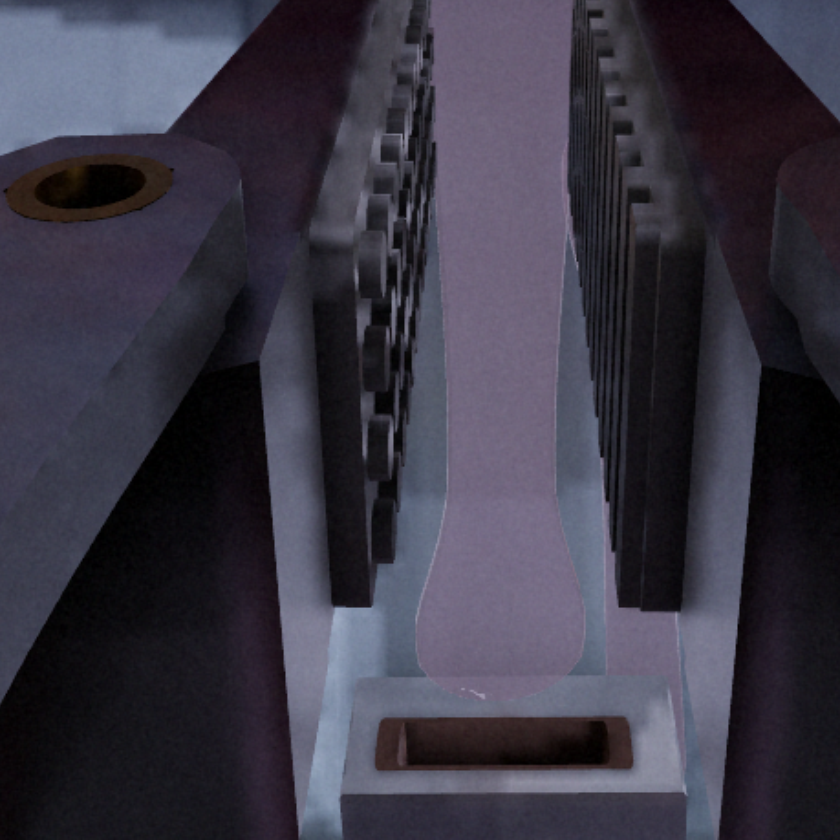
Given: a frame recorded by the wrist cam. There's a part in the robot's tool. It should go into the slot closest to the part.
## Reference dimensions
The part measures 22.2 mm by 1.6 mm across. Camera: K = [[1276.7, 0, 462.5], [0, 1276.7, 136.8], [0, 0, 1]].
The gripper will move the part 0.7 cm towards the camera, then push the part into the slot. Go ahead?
Not yet. Tilt the part's rear end 19 degrees away from the camera, pivoting on its leading end. Roll it 4 degrees clockwise, as seen from its rear end. Then make that move, and guide it straight in.

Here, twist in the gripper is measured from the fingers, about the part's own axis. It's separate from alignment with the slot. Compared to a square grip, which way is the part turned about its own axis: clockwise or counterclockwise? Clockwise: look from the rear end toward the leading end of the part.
counterclockwise

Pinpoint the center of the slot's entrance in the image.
(503, 742)

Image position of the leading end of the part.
(500, 697)

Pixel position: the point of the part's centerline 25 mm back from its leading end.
(500, 598)

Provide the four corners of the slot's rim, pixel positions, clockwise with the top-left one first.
(401, 722), (606, 720), (610, 764), (396, 765)

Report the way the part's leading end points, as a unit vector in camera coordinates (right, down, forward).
[0.02, 0.77, 0.63]

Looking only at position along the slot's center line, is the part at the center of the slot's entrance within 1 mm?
yes

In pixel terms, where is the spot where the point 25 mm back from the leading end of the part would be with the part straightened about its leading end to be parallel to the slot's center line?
(495, 547)

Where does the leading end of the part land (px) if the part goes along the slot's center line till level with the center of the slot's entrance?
(500, 700)
